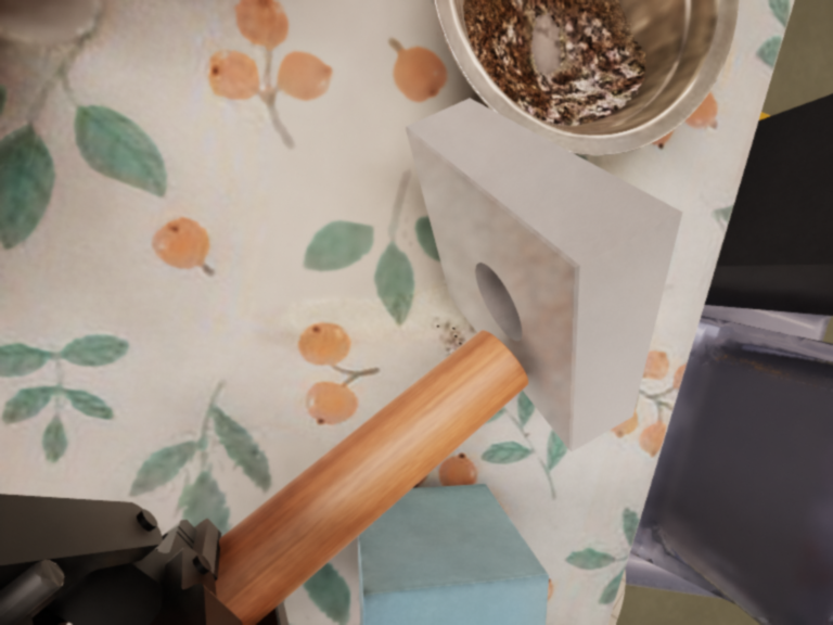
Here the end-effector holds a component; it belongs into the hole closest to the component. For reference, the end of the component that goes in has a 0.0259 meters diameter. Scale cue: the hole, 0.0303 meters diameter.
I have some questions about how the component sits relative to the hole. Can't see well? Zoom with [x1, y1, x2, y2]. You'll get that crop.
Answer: [170, 180, 560, 570]
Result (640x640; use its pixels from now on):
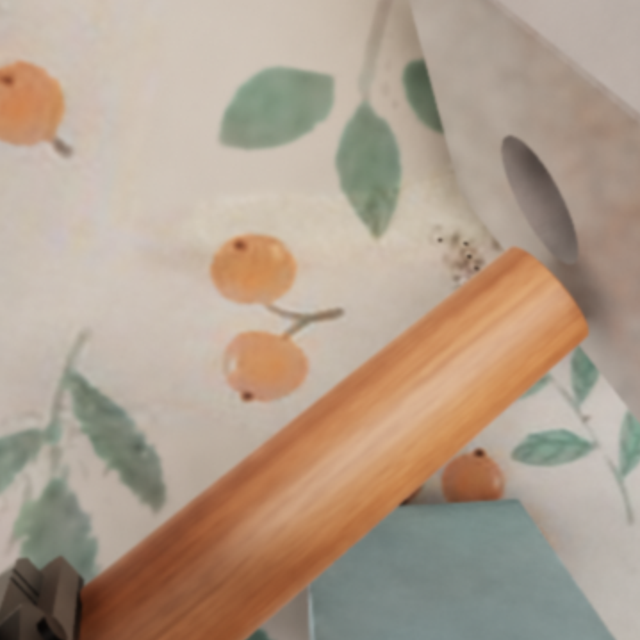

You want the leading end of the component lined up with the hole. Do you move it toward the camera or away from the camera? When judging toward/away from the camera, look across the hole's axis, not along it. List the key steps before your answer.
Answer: Leading end at [548, 290], hole at [538, 200]
Gap along the axis ≈ 5.5 mm
Pushed straight in, it lands at [570, 279]
Its miss has a component of 10.0 px away from the camera
Scale that way ≈ 1.35 px/mm
Offset = 10.0 / 1.35 = 7.4 mm
Final answer: Toward

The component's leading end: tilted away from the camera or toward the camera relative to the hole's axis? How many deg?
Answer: 0°

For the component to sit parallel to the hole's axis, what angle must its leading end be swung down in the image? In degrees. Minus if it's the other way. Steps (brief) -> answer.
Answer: Leading end at [548, 290]
50 mm back along its center line: [367, 440]
If it were straight, that would be at [342, 400]
The difference has a component of 47.1 px down in the image
At about 4.89 px/mm, that's 47.1 / 4.89 = 9.6 mm
Its tail end leans asin(9.6 / 50) = 11° that way, so its leading end points up in the image
Final answer: 11
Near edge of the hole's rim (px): [556, 185]
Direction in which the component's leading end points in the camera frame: [0.78, -0.61, 0.15]
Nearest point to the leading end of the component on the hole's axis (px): [515, 212]
